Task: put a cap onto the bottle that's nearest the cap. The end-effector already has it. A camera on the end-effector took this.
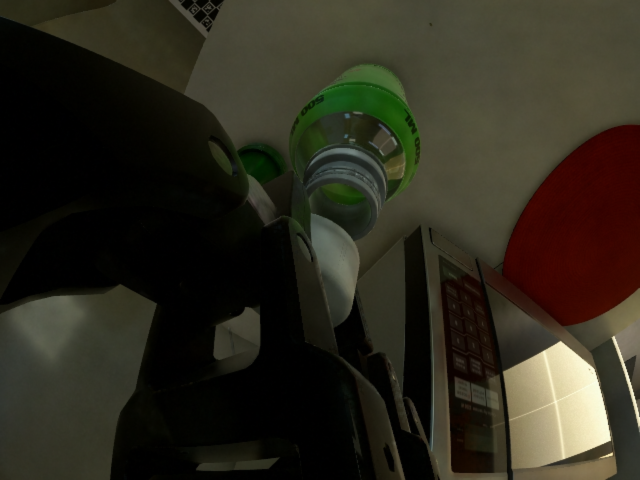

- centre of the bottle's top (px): x=338, y=212
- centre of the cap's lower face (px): x=307, y=253
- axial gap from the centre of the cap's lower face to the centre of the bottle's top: 17.8 mm
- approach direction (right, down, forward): [0.20, -0.62, 0.76]
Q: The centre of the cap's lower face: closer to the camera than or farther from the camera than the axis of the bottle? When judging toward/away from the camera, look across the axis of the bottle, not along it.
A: farther
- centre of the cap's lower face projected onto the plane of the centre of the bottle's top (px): x=320, y=218
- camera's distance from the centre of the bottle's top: 9.3 cm
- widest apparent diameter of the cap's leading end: 104 px
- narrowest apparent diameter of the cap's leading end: 75 px
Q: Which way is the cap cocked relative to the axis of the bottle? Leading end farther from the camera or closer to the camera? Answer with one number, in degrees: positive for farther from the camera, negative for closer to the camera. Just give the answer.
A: 0
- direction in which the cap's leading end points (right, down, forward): [0.21, -0.63, 0.75]
